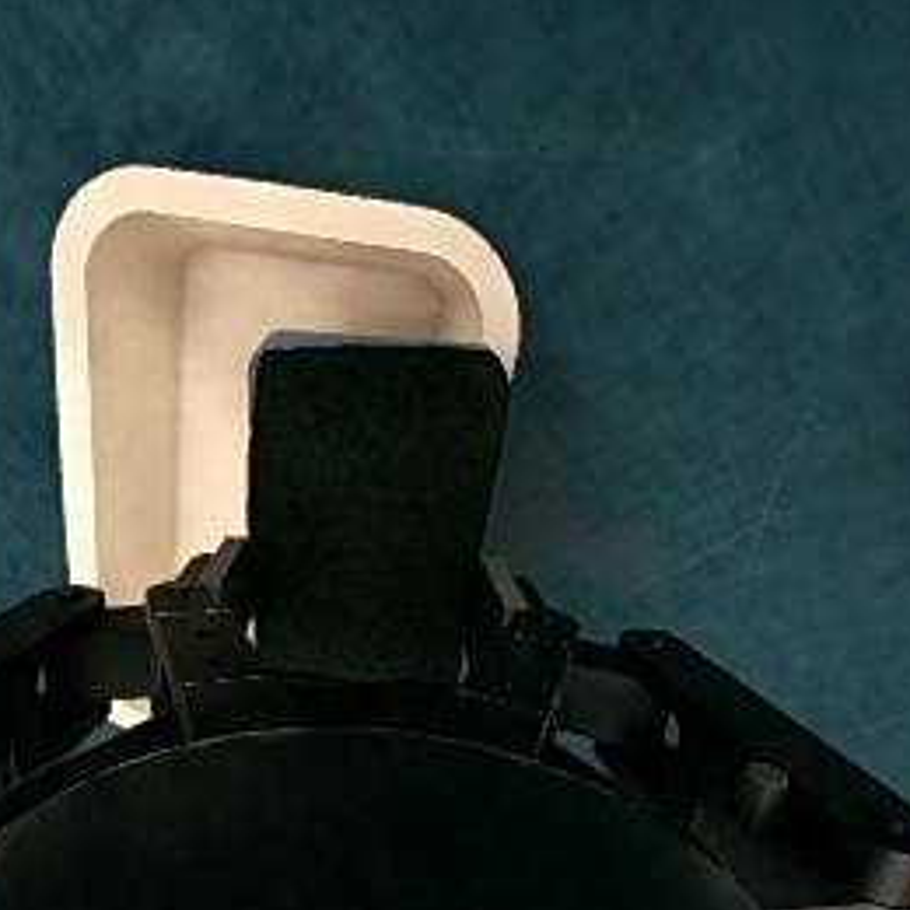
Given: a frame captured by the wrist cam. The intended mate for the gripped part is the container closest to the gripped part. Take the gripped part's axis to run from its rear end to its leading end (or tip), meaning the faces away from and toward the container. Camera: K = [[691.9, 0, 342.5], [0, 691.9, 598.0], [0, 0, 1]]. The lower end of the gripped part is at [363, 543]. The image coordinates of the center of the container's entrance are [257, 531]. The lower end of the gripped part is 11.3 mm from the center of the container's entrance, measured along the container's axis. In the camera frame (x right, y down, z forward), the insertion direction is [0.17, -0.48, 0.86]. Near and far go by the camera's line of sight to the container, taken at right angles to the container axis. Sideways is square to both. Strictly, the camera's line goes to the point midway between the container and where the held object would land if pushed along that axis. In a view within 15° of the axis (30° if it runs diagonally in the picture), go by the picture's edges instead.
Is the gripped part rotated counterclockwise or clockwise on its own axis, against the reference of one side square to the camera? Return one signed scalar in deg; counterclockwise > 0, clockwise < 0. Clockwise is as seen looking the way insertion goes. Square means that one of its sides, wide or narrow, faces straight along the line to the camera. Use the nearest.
-2

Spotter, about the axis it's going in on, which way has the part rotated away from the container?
Counterclockwise

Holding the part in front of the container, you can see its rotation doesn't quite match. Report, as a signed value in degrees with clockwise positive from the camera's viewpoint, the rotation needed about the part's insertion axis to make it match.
+4 degrees

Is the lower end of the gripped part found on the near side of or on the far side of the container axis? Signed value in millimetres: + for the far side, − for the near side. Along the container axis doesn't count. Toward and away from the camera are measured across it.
-17.6

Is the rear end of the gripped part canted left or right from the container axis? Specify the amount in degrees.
Right, 8°

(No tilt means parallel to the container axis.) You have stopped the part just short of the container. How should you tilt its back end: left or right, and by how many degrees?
Left, 8°

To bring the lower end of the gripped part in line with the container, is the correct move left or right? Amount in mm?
Left, 27.4 mm

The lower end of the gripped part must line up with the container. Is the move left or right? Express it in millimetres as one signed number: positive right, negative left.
-27.4
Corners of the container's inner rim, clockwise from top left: [80, 191], [498, 264], [379, 767], [101, 703]
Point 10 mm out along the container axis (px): [247, 546]
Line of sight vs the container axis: 29°
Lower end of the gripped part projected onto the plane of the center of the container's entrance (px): [368, 527]
